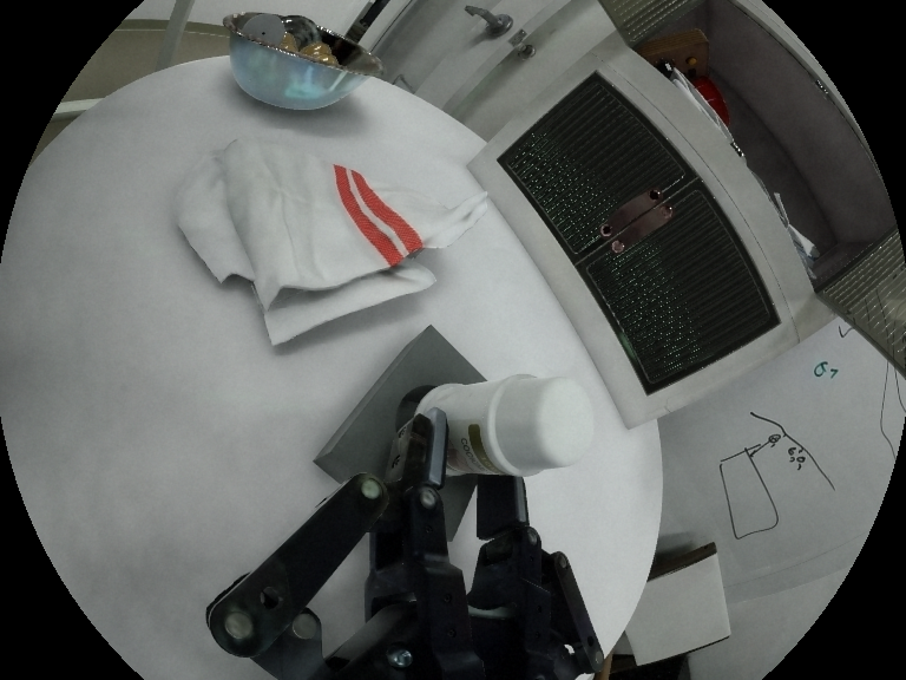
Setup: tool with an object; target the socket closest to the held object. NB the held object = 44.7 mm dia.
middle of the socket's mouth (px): [438, 430]
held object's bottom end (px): [453, 429]
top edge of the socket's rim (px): [420, 385]
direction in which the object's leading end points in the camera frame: [-0.53, 0.27, 0.81]
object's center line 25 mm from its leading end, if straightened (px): [489, 414]
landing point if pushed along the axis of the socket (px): [441, 434]
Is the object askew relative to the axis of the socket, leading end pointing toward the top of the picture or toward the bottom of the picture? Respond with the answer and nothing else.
up
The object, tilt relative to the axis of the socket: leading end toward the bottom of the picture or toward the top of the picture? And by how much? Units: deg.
up, 10°
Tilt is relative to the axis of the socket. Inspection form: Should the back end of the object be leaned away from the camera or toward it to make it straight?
The back end should be leaned 11° away from the camera.
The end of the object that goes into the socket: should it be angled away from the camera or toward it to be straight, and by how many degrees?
Toward the camera, 11°
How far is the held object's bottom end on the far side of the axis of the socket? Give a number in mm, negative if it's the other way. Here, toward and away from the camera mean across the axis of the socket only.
0.9
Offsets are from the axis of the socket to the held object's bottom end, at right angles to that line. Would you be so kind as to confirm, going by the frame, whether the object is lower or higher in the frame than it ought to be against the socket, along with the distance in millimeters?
Lower, 2.6 mm
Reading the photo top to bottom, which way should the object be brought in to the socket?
Toward the top
